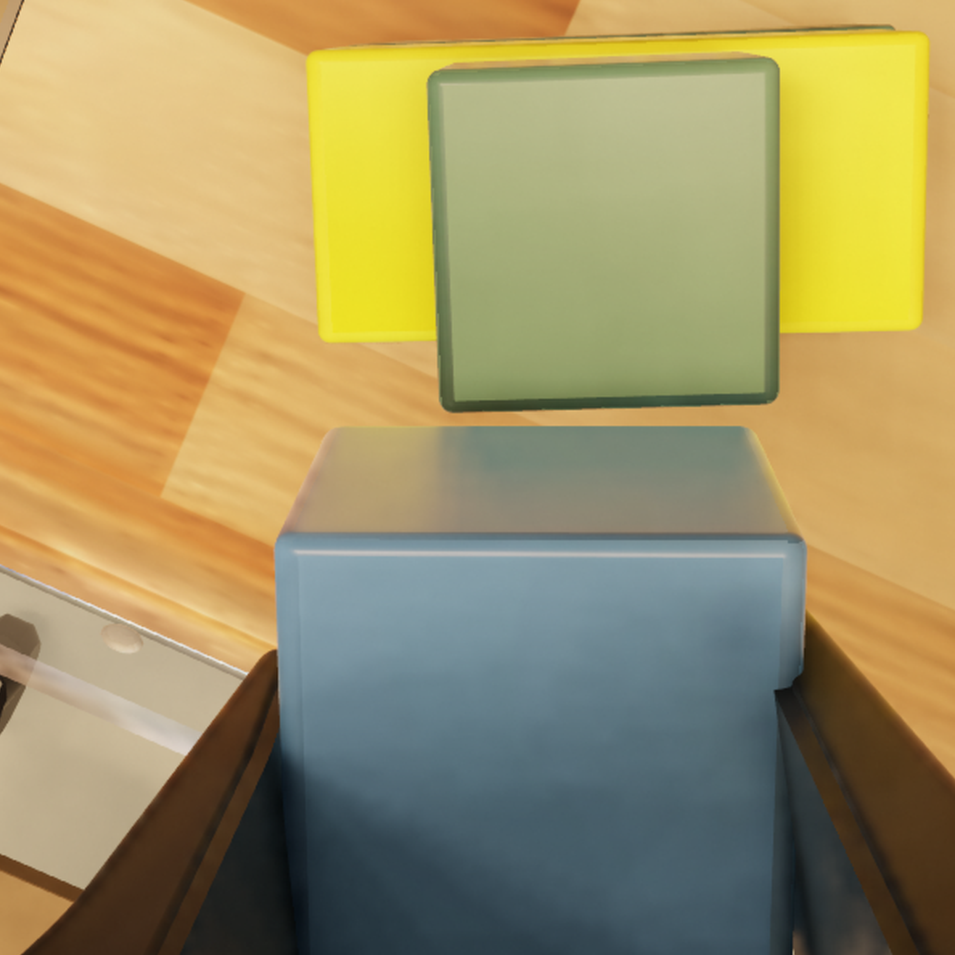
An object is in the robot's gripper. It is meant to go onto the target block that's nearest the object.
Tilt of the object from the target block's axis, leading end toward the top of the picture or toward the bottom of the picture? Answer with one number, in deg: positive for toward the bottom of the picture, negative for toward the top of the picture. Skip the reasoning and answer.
-1
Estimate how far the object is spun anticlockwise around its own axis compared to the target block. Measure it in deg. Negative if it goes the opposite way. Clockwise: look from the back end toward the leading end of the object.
-2
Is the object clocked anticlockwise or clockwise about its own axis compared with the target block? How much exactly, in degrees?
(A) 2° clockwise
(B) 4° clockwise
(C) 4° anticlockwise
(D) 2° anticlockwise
A
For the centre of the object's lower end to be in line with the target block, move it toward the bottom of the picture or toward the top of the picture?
Up
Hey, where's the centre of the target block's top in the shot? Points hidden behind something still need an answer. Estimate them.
(605, 241)
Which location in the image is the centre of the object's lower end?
(539, 627)
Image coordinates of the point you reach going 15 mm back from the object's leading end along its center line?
(539, 702)
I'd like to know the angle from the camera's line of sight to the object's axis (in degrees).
18
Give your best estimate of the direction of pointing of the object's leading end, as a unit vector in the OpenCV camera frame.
[0.05, -0.26, 0.96]
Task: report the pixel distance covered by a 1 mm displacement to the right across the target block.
12.0
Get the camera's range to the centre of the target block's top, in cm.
17.2 cm
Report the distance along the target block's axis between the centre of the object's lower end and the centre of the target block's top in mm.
Hard to tell from nearly end-on: roughly 26 to 44 mm. A side view would help.
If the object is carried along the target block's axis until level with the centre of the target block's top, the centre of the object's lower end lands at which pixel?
(543, 506)
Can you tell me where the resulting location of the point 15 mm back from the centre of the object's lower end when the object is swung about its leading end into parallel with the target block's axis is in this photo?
(536, 698)
